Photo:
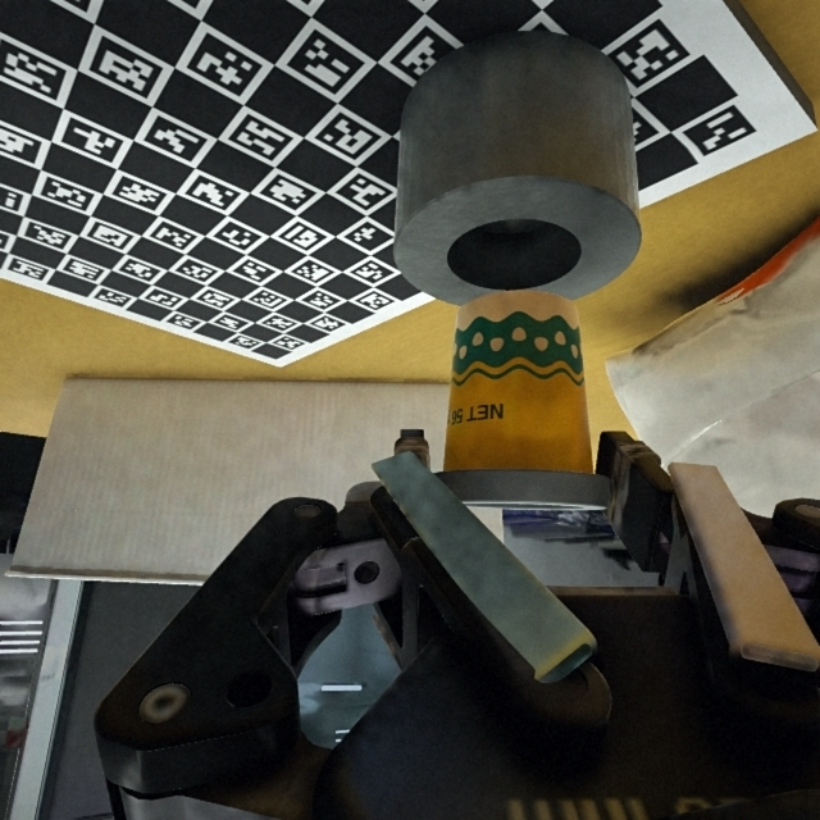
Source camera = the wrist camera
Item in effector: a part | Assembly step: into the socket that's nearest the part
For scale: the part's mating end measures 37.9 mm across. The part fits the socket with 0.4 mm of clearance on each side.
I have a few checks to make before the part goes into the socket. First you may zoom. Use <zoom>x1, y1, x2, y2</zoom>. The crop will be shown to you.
<zoom>310, 110, 820, 620</zoom>
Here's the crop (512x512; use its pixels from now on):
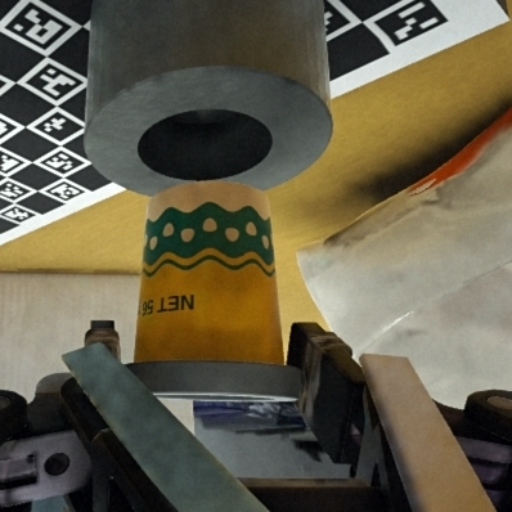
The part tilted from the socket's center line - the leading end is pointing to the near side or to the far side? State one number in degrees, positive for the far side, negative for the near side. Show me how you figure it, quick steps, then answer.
If it were straight, the part would be seen about 64° from end-on
It's seen about 69° from end-on
Its back end leans 69 - 64 = 5° to the far side, so its leading end points to the near side
Answer: -5
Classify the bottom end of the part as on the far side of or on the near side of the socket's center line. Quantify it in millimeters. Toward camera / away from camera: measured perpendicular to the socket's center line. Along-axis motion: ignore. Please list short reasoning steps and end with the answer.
Leading end at (206, 204), socket at (203, 148)
Gap along the axis ≈ 15.0 mm
Pushed straight in, it lands at (206, 159)
Its miss has a component of 10.5 px to the far side
Scale that way ≈ 1.76 px/mm
Offset = 10.5 / 1.76 = 6.0 mm
Answer: 6.0 mm to the far side
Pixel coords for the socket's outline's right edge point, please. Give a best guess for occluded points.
(272, 145)
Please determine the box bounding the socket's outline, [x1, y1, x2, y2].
[137, 109, 272, 180]
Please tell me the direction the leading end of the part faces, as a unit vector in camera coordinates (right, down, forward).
[0.03, -0.98, 0.20]
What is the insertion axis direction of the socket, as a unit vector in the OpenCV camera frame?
[0.04, -0.96, 0.28]
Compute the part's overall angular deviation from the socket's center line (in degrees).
5
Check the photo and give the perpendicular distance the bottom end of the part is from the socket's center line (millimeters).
6.0
